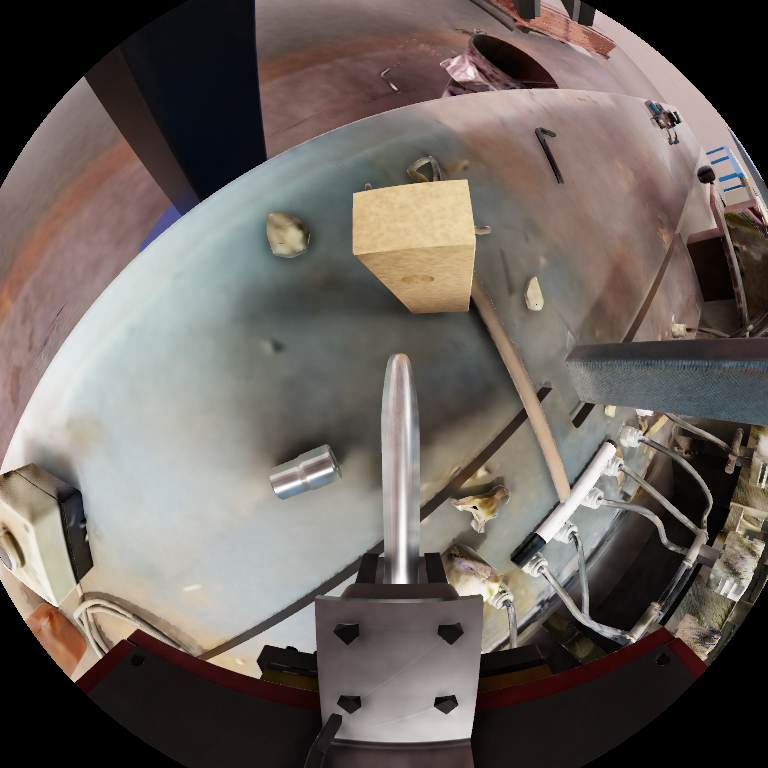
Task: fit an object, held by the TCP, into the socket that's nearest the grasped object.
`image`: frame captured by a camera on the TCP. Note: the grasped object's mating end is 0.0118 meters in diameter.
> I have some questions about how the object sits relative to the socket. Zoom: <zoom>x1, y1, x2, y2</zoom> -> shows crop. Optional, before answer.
<zoom>260, 240, 520, 500</zoom>
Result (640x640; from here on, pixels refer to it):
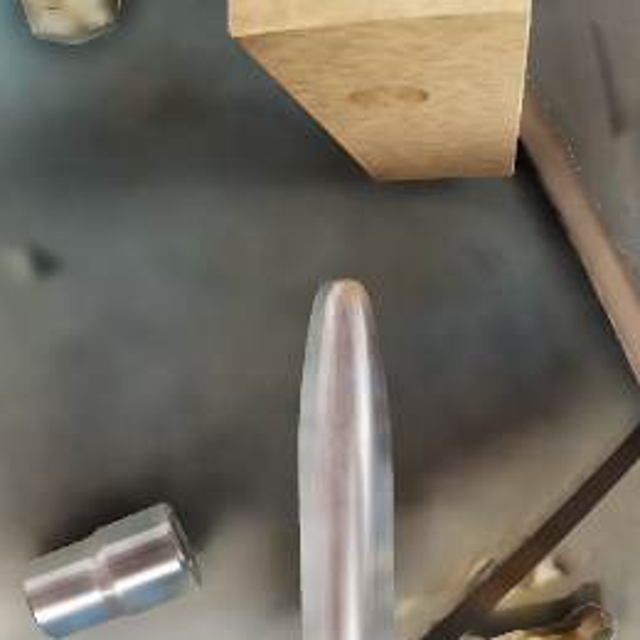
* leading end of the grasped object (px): (341, 281)
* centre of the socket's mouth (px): (388, 97)
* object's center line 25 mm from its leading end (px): (344, 442)
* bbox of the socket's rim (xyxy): [347, 85, 429, 108]
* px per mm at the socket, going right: 6.4
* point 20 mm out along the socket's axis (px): (393, 223)
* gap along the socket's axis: 28.6 mm
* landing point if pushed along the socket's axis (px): (336, 103)
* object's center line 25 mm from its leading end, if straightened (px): (345, 440)

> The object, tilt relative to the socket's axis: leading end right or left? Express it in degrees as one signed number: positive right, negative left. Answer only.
0

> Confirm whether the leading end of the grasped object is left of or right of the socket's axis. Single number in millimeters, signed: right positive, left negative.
-8.2

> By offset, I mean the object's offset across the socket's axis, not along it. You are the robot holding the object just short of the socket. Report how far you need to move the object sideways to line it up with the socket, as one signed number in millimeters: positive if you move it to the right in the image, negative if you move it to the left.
+8.2 mm
